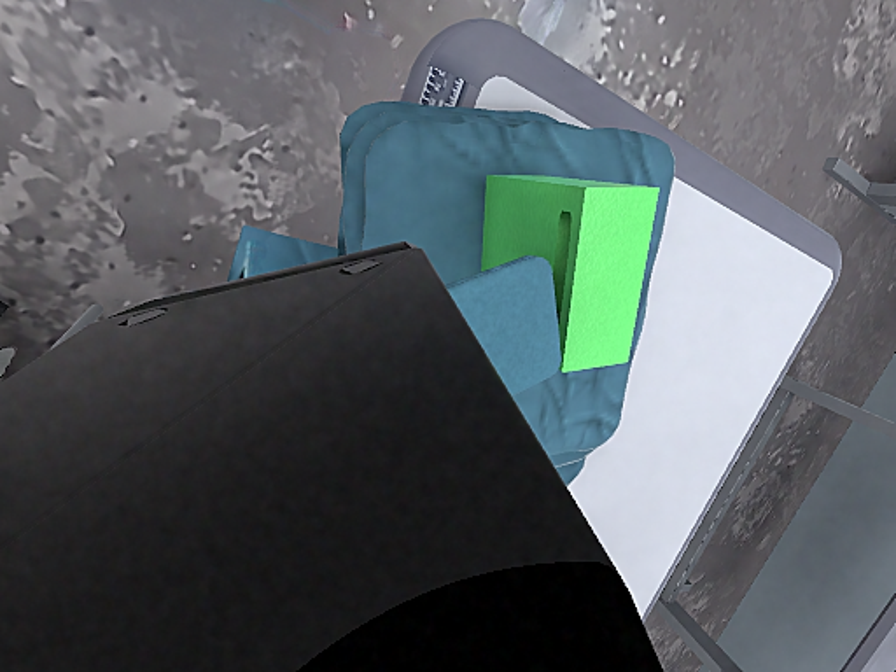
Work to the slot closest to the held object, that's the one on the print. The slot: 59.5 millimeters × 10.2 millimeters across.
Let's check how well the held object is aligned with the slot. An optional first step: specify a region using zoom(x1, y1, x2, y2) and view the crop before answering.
zoom(340, 140, 730, 530)
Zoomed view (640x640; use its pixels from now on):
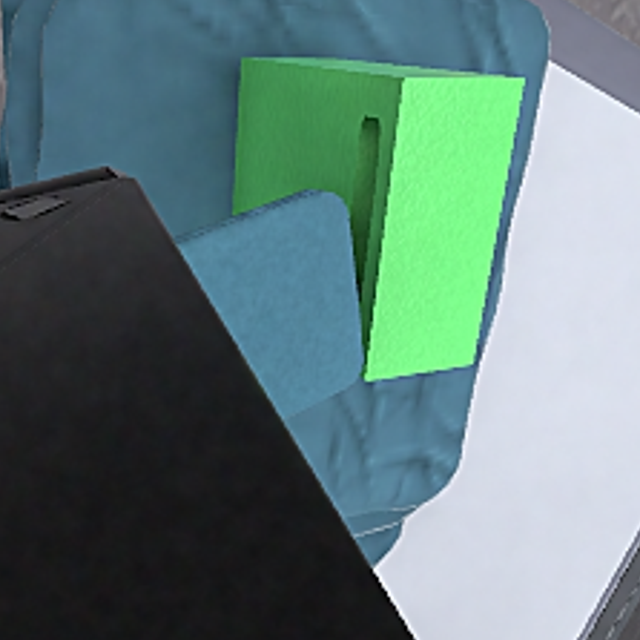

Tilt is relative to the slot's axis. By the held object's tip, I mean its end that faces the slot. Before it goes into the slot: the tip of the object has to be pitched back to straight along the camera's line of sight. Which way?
Toward the lens

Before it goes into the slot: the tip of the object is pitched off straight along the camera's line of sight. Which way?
Away from the lens

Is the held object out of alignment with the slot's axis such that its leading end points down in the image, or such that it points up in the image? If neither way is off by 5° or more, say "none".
up

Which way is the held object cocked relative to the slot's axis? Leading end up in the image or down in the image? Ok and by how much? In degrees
up, 14°

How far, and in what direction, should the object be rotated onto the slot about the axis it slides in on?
3 degrees clockwise

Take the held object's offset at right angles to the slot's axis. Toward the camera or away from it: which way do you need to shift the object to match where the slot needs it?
Away

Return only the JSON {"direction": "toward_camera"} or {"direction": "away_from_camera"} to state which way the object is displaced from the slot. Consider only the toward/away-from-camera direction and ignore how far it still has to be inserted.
{"direction": "toward_camera"}

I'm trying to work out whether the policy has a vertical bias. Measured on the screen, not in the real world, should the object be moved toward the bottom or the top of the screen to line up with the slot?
Top

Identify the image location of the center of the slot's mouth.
[359, 225]

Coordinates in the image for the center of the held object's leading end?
[348, 284]

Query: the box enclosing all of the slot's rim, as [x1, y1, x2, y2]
[340, 116, 380, 326]

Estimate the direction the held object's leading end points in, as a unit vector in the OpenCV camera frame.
[0.86, -0.35, 0.38]

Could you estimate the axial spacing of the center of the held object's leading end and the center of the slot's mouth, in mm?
9 mm

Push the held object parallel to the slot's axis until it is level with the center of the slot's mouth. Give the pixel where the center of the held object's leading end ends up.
[375, 282]

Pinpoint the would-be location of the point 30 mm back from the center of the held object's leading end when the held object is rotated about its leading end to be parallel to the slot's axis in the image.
[249, 295]

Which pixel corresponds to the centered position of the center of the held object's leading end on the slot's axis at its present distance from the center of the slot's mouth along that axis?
[332, 227]
